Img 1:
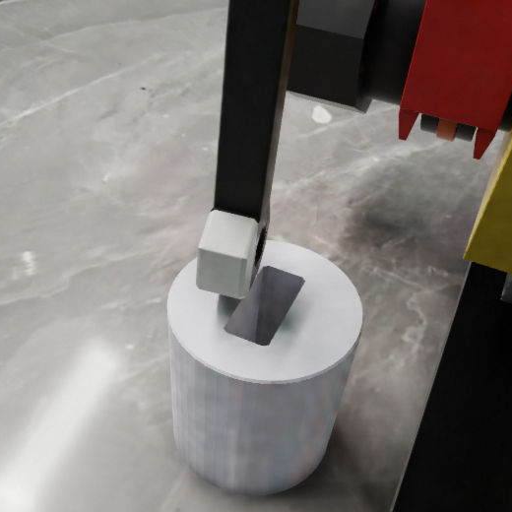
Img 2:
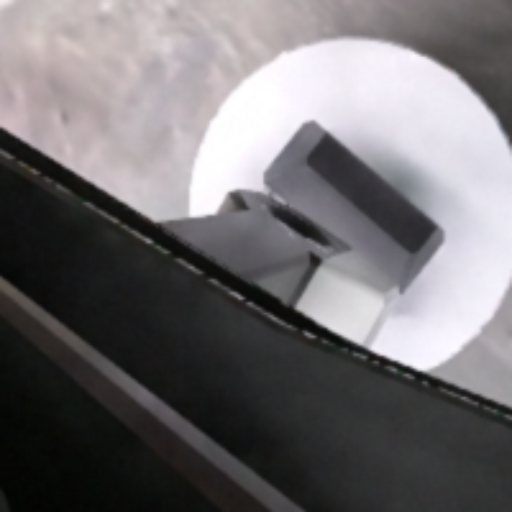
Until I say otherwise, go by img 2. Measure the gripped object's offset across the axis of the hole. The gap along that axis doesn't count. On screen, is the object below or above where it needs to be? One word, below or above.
below
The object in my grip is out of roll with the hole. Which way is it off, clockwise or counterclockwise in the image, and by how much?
Counterclockwise, by 8.9°.
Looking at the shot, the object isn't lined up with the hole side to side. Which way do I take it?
Right
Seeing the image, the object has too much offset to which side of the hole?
The left
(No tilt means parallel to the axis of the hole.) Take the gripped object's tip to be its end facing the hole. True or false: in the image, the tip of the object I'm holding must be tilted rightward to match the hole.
False
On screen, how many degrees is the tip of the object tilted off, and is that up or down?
3.9°, down
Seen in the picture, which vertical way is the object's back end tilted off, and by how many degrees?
Up, 3.9°
